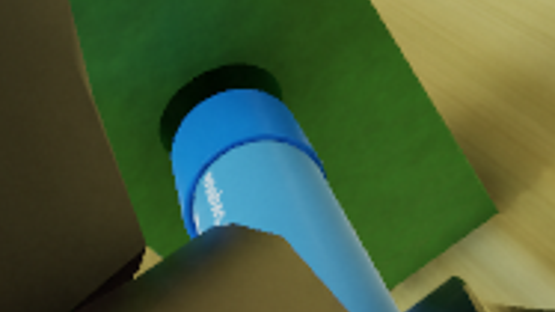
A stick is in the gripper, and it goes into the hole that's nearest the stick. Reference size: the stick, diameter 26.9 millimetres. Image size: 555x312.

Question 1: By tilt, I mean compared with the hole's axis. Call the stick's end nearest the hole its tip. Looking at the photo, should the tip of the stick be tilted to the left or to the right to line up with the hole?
To the left.
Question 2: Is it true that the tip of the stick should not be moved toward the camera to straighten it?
No
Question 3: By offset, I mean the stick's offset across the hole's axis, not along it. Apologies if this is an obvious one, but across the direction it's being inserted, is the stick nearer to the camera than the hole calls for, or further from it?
nearer
